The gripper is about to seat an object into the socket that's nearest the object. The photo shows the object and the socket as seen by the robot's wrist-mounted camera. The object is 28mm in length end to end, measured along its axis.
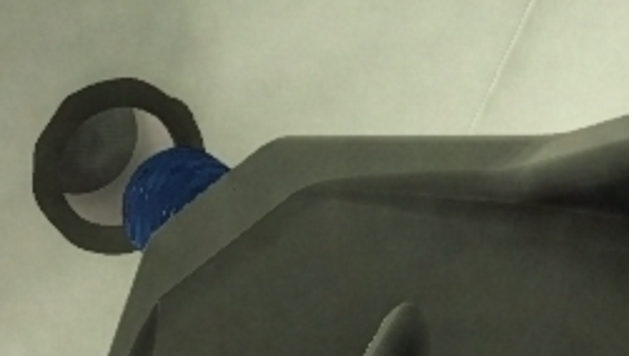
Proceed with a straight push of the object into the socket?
Not yet. Move the object 2 mm left and 1 mm up in the image. Then slide it straight in.
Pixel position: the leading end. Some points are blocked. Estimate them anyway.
(175, 202)
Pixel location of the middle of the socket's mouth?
(120, 168)
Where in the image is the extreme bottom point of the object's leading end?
(177, 261)
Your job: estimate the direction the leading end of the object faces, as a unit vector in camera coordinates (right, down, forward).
[-0.39, -0.27, 0.88]
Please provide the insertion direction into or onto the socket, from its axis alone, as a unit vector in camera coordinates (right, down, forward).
[-0.40, -0.28, 0.87]
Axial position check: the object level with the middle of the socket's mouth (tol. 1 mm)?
no
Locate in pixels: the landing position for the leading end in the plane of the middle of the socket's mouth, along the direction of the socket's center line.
(152, 184)
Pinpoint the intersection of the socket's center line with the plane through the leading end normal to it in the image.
(143, 186)
